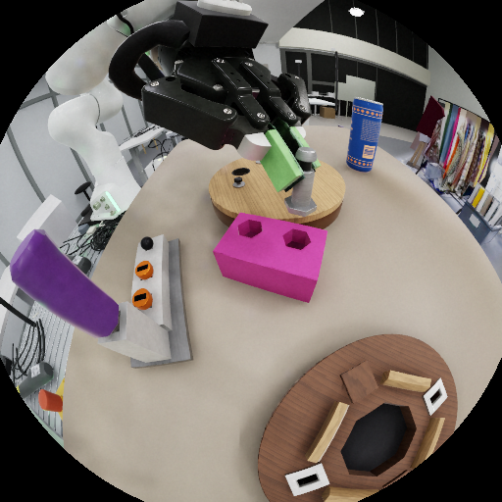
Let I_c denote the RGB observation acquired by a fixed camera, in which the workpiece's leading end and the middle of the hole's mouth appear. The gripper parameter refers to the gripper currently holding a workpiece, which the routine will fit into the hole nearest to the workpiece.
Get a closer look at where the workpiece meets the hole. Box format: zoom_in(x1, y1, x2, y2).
zoom_in(210, 100, 380, 270)
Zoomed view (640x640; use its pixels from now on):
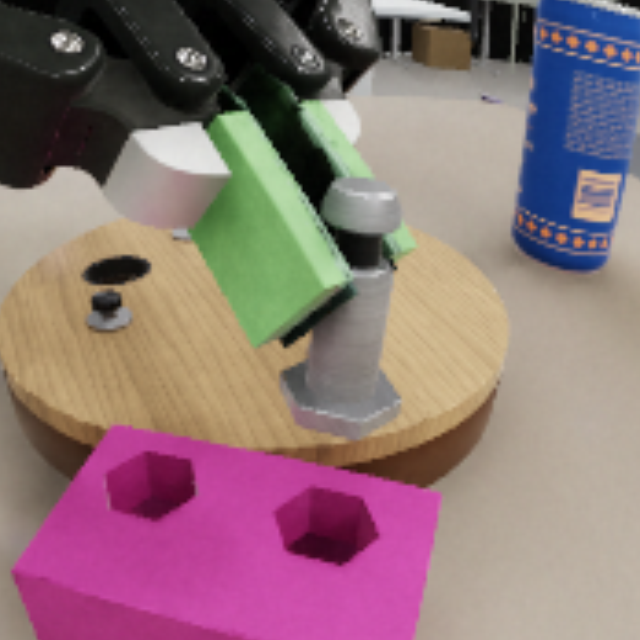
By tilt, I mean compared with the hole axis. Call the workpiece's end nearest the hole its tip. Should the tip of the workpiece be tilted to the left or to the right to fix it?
The tip should be tilted to the right.
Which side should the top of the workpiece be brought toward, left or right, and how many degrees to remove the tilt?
Left, 3°
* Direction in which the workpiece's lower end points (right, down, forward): [0.04, 0.66, 0.75]
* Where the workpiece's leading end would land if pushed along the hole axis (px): [326, 524]
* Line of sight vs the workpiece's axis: 56°
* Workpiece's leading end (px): [337, 406]
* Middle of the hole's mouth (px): [326, 523]
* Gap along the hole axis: 0.0297 m
